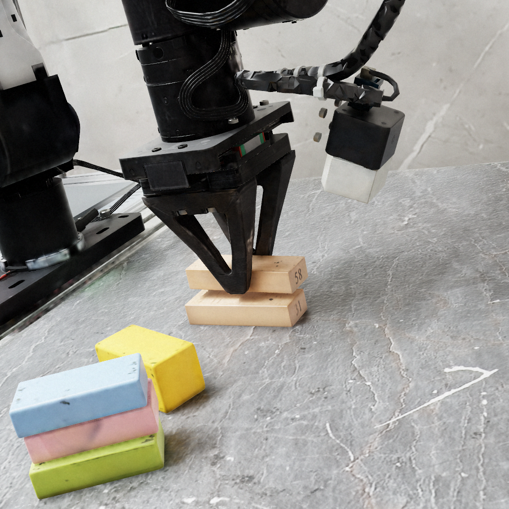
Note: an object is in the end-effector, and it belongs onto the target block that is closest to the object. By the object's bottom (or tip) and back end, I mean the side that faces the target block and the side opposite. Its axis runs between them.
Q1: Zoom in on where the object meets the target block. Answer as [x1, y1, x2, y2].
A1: [150, 170, 400, 420]
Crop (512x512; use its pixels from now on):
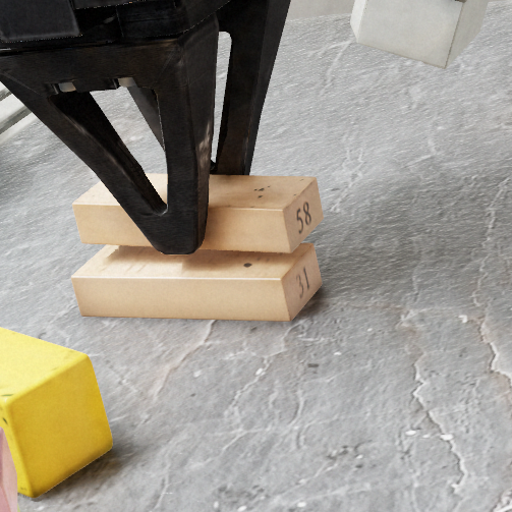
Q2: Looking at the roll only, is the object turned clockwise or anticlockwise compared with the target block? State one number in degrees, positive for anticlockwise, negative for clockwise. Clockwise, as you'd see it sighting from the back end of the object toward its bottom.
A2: -1.2
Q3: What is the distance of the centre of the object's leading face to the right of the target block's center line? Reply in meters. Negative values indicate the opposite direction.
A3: +0.0054
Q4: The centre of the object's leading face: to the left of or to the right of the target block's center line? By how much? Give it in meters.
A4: Right, 0.0054 m
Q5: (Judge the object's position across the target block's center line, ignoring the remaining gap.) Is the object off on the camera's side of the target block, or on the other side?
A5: the other side
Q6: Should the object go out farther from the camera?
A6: No
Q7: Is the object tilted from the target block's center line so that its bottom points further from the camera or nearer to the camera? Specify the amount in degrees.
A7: Further, 1.0°
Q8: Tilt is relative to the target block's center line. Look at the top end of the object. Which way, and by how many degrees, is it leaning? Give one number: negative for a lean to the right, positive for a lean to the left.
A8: -1.7°
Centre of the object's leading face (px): [200, 232]
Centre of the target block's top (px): [189, 259]
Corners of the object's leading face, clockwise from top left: [80, 244], [119, 212], [324, 219], [291, 254]
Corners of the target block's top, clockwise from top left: [67, 277], [107, 242], [315, 241], [281, 279]
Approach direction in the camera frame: [0.22, 0.92, 0.34]
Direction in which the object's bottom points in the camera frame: [0.19, 0.92, 0.36]
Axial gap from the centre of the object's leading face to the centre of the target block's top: 0.0063 m
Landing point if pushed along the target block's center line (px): [205, 250]
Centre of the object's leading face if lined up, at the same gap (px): [185, 241]
